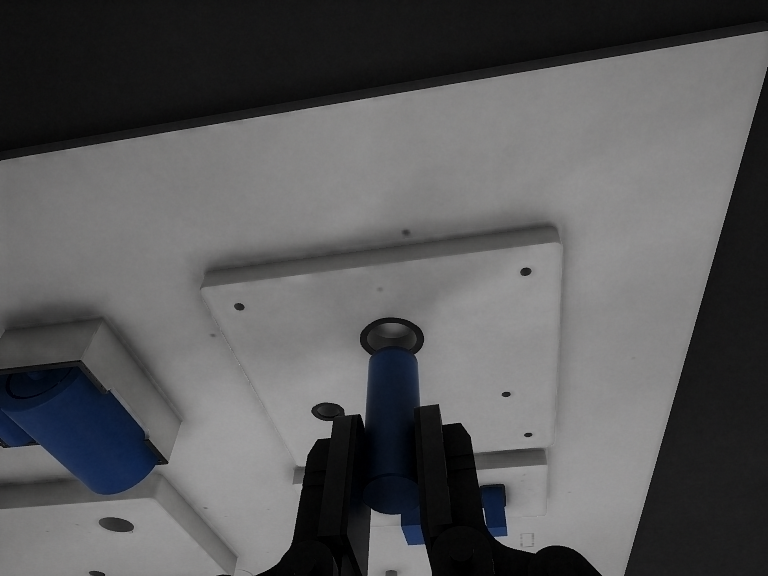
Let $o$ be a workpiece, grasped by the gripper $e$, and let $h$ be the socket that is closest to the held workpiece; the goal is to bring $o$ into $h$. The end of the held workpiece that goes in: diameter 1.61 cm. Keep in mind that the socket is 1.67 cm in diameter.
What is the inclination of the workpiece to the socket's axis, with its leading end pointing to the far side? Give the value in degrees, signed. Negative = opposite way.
11
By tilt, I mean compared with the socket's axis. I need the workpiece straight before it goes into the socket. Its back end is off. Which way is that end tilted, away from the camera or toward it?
Toward the camera.
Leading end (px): (393, 364)
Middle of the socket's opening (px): (391, 339)
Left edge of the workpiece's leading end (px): (368, 364)
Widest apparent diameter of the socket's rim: 50 px
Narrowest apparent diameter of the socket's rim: 33 px
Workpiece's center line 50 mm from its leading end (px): (391, 495)
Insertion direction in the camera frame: [0.01, -0.69, 0.73]
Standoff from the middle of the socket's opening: 10.9 mm
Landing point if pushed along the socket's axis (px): (393, 338)
